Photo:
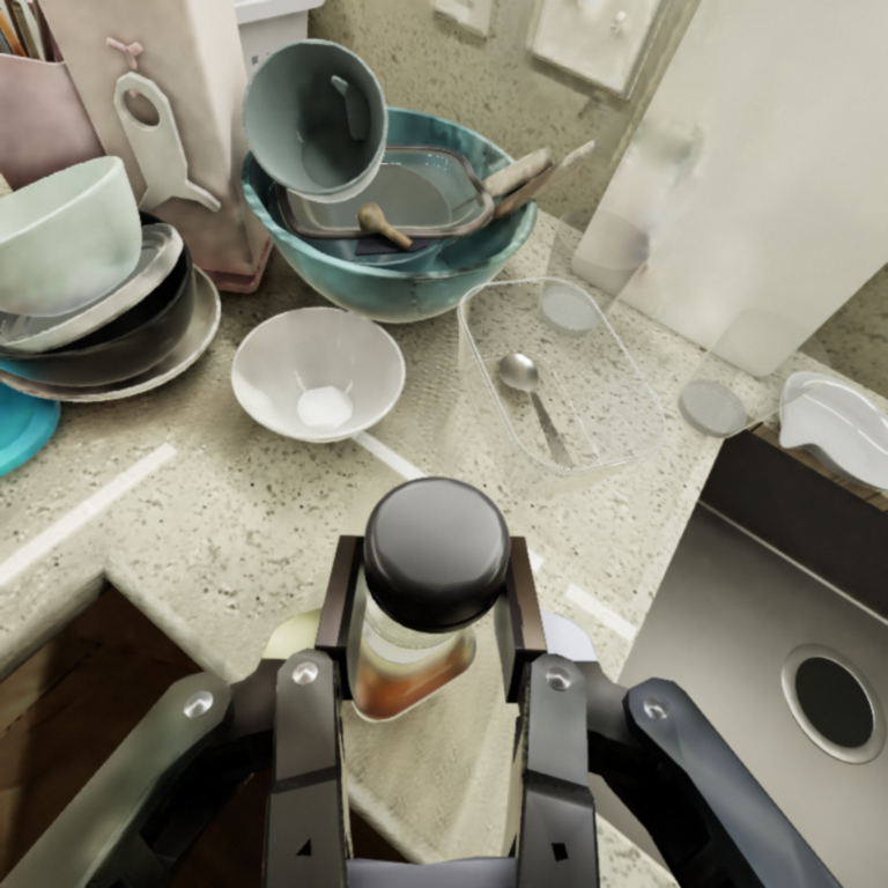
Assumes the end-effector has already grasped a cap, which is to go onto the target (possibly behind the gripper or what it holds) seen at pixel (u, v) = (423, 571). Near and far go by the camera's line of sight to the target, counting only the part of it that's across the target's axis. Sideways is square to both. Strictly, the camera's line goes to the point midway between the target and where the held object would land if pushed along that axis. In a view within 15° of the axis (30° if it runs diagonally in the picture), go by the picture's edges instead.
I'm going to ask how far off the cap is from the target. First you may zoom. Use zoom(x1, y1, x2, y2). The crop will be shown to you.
zoom(260, 450, 530, 720)
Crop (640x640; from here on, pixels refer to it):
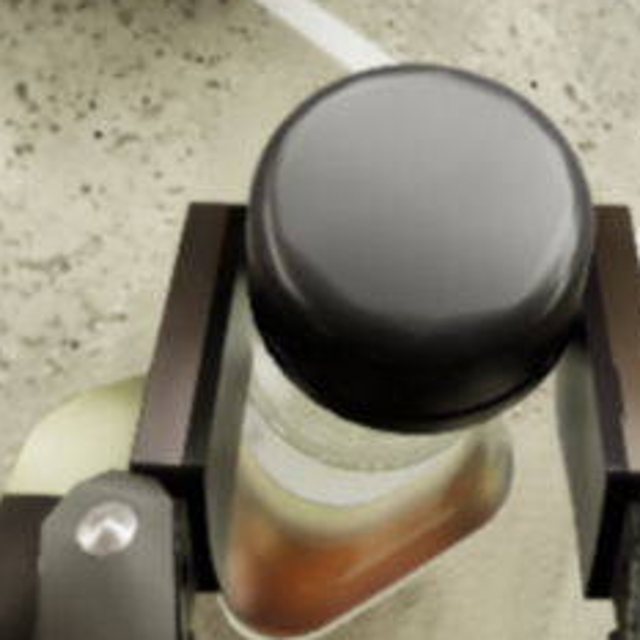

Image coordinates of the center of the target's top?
[387, 288]

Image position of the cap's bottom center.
[414, 265]

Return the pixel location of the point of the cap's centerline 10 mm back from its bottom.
[418, 219]

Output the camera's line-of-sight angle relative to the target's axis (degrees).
17

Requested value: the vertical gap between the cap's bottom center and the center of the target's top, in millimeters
10.0

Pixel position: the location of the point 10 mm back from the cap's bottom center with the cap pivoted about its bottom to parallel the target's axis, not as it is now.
[426, 239]

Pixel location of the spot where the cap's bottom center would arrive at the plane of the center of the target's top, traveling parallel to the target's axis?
[404, 288]

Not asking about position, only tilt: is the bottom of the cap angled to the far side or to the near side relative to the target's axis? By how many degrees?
11 deg to the near side

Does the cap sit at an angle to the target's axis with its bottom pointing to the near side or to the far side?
Near side

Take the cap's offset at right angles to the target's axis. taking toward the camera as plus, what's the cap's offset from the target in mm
-0.9 mm

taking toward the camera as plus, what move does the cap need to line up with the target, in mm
+0.9 mm

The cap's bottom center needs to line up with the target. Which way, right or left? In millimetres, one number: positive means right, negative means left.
-2.0

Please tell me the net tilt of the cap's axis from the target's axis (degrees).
14
